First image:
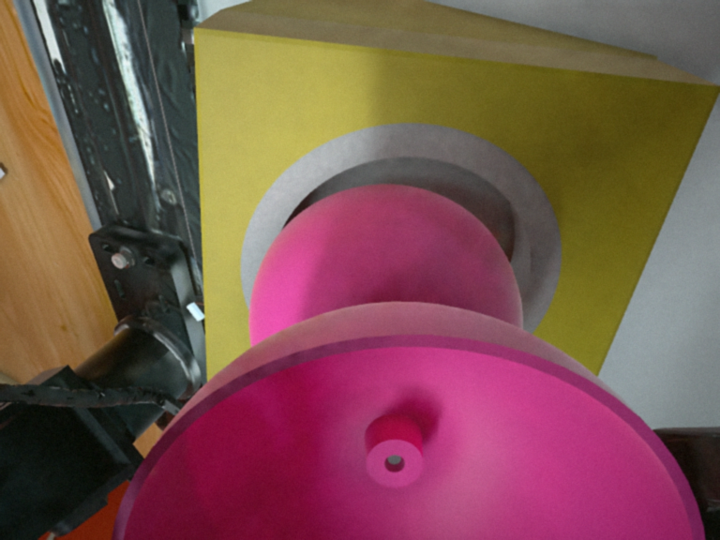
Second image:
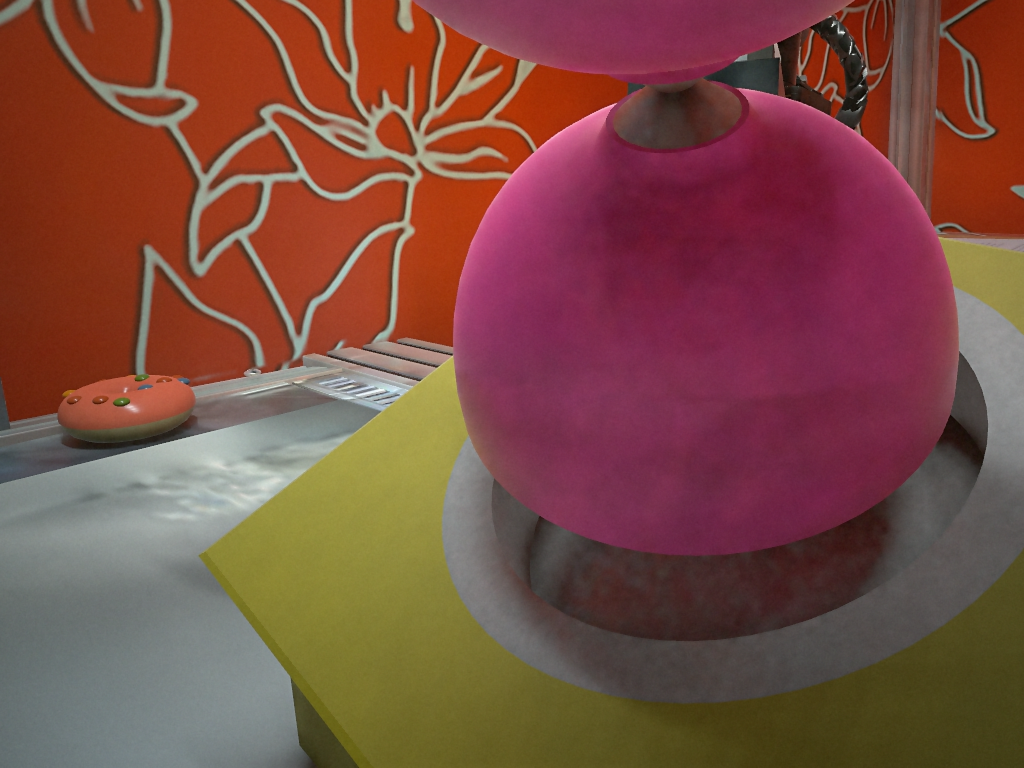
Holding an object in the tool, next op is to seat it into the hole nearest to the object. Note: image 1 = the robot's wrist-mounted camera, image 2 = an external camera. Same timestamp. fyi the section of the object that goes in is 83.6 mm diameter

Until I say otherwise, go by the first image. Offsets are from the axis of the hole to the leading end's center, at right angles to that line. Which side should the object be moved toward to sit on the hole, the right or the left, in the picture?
right
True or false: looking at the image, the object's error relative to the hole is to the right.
False
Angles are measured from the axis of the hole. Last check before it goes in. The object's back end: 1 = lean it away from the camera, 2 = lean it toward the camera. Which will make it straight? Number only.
1
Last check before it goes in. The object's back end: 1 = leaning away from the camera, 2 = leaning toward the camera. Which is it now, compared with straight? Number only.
2
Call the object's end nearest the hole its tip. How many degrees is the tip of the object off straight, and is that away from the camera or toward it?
13°, away from the camera
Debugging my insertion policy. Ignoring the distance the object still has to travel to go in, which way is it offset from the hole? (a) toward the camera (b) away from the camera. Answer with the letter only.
b
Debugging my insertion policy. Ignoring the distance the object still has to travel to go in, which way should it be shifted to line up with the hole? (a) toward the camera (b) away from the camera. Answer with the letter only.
a
